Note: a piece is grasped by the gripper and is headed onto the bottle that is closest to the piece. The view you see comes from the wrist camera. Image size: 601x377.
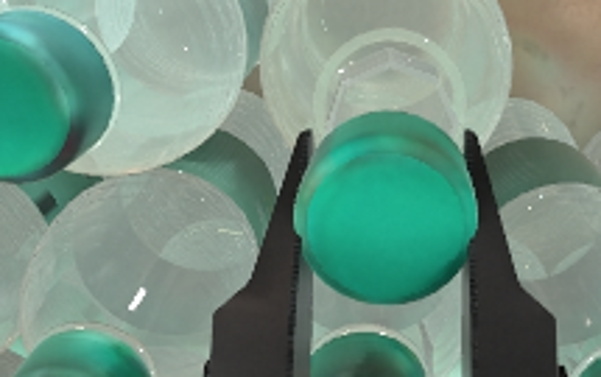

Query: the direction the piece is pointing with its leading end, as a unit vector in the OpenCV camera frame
[0.04, -0.39, 0.92]

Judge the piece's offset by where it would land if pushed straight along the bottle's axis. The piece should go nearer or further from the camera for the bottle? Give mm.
Nearer, 10.0 mm.

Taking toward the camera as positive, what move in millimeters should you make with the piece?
10.0 mm

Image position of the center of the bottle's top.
x=392, y=128

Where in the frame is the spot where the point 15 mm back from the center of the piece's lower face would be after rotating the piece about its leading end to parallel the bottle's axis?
x=390, y=222

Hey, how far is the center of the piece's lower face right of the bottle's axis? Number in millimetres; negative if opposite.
-2.0

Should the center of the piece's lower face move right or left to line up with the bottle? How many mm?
Right, 2.0 mm

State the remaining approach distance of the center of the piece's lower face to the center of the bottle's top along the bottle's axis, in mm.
7.0 mm

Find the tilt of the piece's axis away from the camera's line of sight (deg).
20 degrees

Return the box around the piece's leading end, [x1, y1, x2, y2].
[305, 109, 471, 266]

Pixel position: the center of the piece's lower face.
x=388, y=191

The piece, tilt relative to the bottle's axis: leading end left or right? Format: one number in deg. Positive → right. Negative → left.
3

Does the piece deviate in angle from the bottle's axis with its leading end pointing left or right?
Right

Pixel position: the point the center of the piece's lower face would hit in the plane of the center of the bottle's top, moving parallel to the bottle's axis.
x=387, y=179

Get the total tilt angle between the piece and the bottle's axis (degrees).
3 degrees
